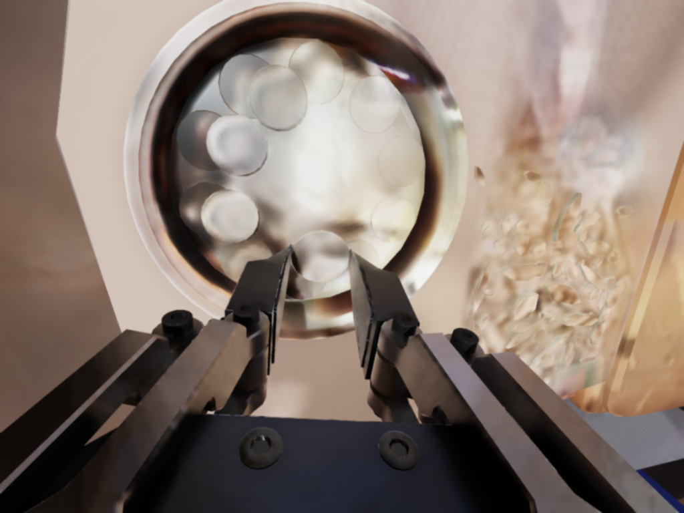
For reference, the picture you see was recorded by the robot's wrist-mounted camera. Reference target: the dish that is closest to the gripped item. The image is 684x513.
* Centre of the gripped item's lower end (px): (320, 255)
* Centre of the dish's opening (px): (316, 190)
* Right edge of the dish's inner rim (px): (457, 186)
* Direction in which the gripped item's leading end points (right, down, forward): [-0.05, -0.52, 0.85]
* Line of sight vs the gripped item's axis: 31°

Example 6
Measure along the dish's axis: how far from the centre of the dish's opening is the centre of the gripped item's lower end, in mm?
Hard to tell from nearly end-on: probably 10 to 26 mm. A look from the side would settle it.
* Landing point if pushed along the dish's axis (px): (315, 247)
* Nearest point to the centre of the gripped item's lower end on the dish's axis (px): (321, 193)

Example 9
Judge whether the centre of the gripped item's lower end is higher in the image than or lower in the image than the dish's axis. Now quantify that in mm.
26.0 mm lower

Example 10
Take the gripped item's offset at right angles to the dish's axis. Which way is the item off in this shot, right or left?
It's off to the left.

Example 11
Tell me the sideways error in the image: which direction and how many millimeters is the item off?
Left, 0.9 mm

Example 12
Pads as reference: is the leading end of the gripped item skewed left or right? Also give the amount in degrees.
Can't tell exactly from this view: somewhere between 12° left and 38° right. I'd look again from closer, or from another side.

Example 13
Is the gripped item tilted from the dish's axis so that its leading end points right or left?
Right

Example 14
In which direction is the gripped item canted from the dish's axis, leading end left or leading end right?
Right
